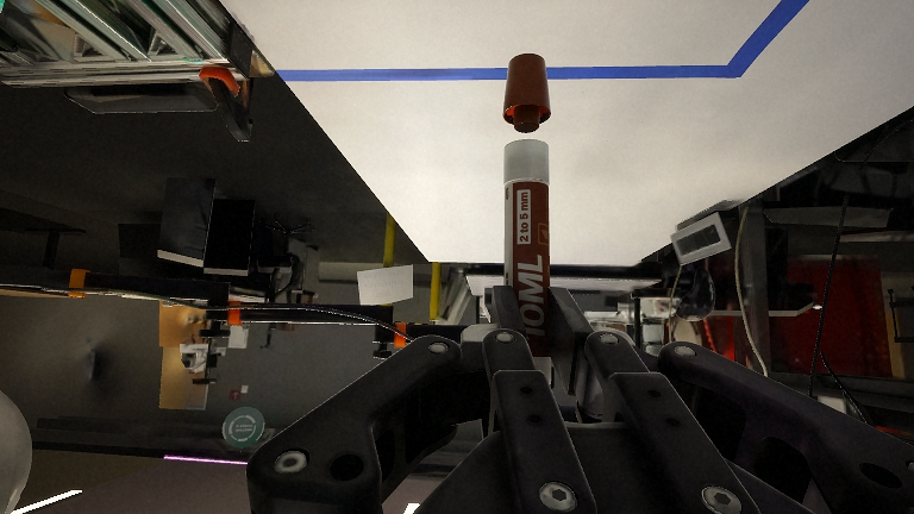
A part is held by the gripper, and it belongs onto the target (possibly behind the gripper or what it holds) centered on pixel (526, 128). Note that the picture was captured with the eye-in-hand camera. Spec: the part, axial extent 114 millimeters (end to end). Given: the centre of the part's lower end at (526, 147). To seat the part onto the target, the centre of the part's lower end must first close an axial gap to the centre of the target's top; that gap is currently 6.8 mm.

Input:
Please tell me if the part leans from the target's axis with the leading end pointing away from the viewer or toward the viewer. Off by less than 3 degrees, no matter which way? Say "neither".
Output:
neither

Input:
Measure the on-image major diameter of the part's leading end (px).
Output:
45

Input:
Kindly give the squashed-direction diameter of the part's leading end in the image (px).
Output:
18

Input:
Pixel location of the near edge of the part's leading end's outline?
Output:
(526, 138)

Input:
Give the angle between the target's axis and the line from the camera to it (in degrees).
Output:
64

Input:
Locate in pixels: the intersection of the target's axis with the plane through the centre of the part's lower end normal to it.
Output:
(526, 144)

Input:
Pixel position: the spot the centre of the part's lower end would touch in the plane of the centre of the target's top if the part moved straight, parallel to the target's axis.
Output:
(526, 132)
